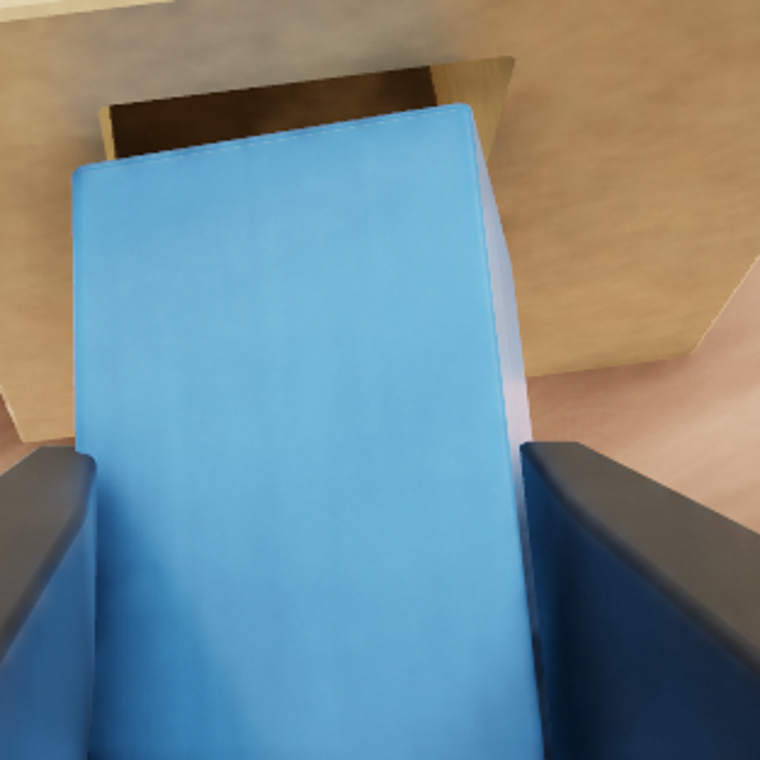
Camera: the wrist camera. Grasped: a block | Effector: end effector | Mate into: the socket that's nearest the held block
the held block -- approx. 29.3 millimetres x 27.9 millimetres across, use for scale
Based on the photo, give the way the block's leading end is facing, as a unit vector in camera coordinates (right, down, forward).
[-0.04, -0.93, 0.36]
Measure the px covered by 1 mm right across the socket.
13.1
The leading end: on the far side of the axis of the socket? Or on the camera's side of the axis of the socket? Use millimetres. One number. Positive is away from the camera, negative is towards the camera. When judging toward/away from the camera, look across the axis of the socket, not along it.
0.6
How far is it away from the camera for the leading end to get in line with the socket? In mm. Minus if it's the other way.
-0.6
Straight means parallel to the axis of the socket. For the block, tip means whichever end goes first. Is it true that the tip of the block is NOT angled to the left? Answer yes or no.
yes
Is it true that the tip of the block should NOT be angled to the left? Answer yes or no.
no
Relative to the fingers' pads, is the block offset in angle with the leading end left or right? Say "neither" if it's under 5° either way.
neither
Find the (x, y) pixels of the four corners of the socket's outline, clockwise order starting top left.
(97, 106), (517, 54), (464, 242), (130, 285)
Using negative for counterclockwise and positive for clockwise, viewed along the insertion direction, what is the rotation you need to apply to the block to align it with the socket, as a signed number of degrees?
+14°
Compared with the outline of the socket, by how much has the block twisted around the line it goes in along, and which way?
Anticlockwise, 14°.
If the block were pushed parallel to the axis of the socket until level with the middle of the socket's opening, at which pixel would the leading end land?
(303, 186)
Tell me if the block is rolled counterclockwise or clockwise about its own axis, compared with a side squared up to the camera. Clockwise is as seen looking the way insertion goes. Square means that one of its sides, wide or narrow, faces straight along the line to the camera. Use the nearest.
Counterclockwise
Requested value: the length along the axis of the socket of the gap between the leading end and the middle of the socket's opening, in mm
2.5
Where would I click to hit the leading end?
(308, 215)
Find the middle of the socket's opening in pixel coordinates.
(302, 182)
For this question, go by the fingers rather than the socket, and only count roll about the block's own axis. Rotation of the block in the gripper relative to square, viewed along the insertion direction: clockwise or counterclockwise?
Counterclockwise
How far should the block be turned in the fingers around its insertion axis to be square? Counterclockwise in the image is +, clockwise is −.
-16°
